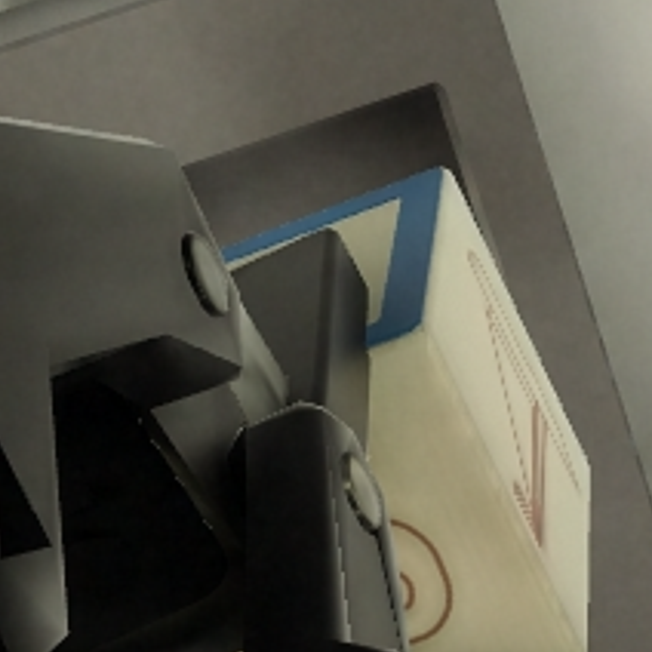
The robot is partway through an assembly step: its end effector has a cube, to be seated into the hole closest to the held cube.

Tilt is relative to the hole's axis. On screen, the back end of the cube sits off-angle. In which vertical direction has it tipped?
Down

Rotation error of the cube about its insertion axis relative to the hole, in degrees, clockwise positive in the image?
-6

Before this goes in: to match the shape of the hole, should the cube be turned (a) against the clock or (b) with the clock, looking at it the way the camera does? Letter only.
b

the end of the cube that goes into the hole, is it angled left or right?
right

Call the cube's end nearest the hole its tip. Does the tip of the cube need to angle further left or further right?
Further left

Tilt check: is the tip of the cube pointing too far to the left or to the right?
right
